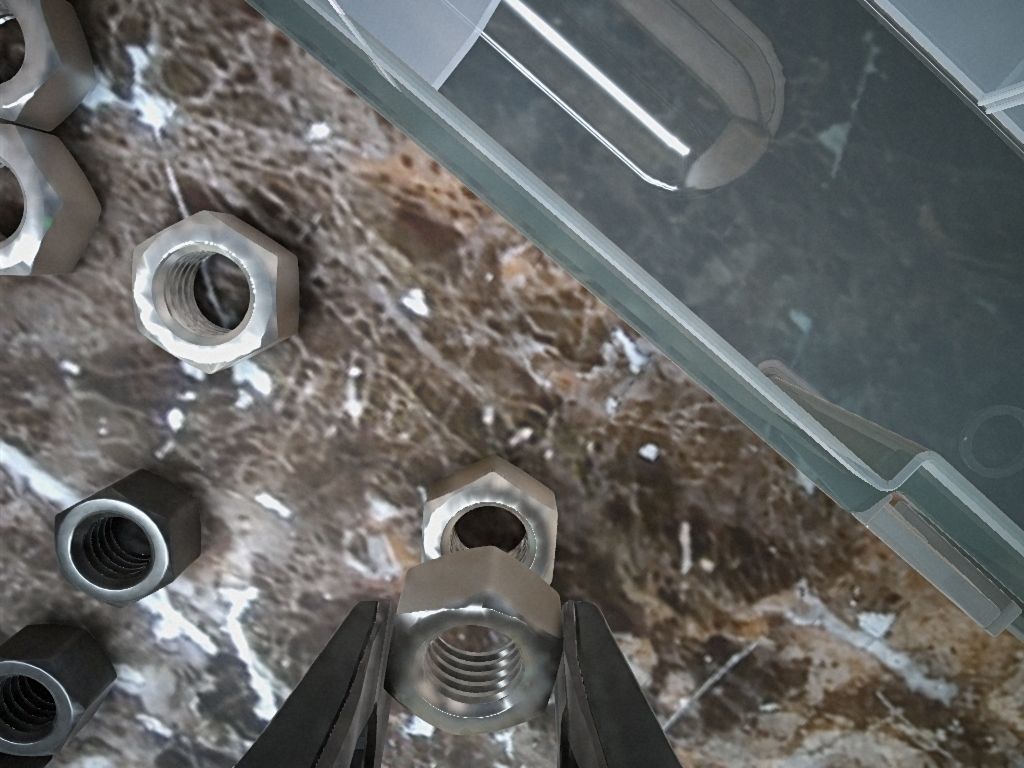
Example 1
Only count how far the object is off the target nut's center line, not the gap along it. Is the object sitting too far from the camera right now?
Yes
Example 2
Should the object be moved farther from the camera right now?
No
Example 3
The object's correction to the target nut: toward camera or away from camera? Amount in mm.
Toward camera, 4.7 mm.
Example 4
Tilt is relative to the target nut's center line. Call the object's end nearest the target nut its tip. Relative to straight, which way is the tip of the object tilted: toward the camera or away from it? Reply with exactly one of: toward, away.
toward
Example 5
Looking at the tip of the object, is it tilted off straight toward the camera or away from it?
Toward
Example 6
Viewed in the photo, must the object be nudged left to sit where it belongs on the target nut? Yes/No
No
